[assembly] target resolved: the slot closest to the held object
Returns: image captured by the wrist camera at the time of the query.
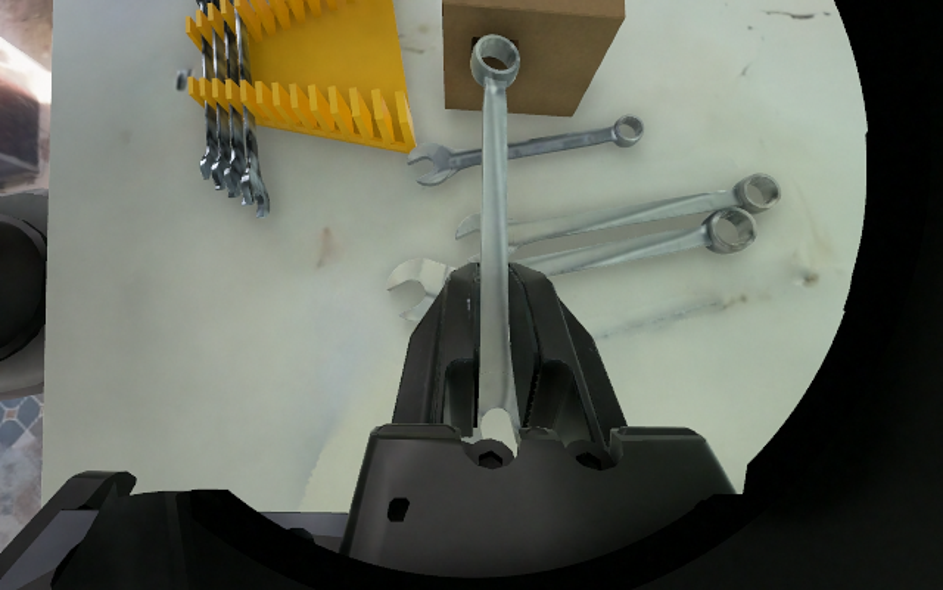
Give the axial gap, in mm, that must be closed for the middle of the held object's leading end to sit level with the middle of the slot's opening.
3.9 mm

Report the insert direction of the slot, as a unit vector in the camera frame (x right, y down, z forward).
[0.02, -0.99, 0.15]

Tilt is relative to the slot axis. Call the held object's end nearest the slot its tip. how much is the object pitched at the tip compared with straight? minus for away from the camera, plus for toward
-2°

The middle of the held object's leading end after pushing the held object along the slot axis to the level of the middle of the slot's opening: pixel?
(495, 34)

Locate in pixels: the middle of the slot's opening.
(494, 48)

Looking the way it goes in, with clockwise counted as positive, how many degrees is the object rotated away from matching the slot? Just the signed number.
+8

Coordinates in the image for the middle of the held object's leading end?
(495, 43)

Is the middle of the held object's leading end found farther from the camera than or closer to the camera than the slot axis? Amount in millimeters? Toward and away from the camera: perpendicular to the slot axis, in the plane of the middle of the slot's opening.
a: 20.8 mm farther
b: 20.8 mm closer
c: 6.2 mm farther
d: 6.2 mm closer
d

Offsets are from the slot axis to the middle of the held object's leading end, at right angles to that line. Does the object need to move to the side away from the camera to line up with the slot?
Yes

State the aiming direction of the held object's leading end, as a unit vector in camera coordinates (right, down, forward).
[0.02, -0.98, 0.20]

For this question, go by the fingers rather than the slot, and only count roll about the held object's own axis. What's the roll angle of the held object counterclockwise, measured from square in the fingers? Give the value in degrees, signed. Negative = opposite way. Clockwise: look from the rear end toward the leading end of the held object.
-11

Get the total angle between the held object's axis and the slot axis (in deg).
2°
